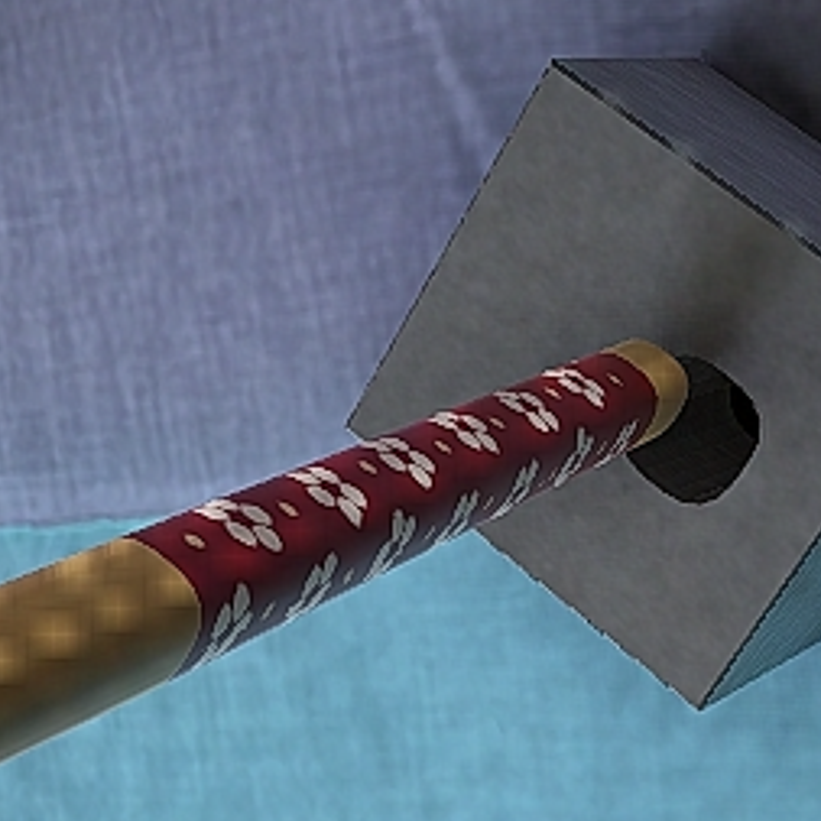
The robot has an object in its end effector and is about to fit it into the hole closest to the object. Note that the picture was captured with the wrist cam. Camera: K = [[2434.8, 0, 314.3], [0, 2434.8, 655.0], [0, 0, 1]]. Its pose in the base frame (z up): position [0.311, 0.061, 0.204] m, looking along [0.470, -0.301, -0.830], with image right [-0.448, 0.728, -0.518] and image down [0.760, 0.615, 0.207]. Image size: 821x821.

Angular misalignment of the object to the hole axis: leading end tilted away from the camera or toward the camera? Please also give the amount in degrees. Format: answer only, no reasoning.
Away, 4 deg
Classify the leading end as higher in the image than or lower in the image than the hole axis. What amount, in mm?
Higher, 4.5 mm
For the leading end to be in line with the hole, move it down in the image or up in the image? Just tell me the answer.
Down
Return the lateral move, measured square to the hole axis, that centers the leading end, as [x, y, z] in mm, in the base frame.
[1.8, 4.3, 0.0]
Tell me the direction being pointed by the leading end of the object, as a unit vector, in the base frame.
[0.02, -0.08, -1.00]
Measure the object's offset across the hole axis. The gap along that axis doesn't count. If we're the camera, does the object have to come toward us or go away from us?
toward us
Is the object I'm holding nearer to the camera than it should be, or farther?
It's farther than it should be.
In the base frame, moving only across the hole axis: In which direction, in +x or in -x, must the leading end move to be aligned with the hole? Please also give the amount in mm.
+x, 1.8 mm
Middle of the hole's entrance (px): [688, 430]
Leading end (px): [645, 386]
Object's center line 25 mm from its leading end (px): [536, 435]
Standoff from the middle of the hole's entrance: 3.2 mm
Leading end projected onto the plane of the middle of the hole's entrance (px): [660, 382]
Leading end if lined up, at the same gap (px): [674, 435]
